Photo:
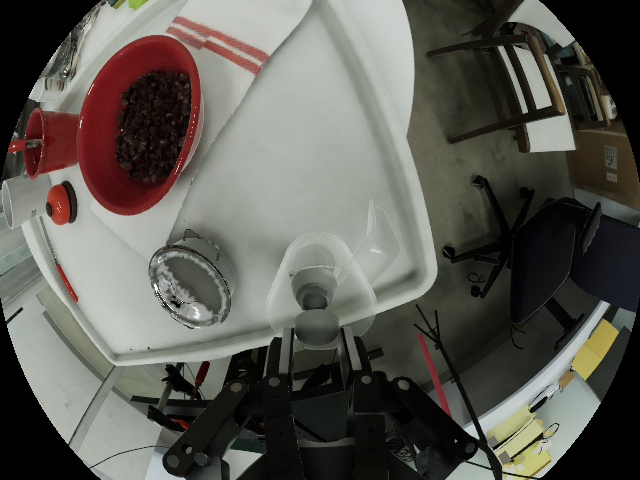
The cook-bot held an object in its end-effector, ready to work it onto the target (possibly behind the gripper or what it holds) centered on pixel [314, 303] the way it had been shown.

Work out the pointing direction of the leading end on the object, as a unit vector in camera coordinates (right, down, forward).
[-0.04, -0.52, 0.86]
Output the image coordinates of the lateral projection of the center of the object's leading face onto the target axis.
(315,329)
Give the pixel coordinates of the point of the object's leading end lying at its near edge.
(316,309)
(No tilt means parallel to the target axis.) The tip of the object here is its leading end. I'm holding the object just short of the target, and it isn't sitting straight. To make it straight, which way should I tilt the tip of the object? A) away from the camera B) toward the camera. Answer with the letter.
A
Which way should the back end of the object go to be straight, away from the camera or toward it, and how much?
Toward the camera, 10 degrees.
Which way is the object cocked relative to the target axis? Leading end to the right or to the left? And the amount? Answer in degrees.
0°
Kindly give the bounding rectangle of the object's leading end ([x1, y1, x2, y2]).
[293, 309, 339, 336]
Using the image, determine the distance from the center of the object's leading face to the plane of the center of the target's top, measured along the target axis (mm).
29
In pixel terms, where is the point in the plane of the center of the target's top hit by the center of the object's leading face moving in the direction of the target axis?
(315,298)
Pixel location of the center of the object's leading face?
(316,323)
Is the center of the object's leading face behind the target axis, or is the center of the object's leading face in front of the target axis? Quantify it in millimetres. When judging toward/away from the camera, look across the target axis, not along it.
5 mm in front
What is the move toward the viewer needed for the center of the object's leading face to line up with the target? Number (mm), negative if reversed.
-5
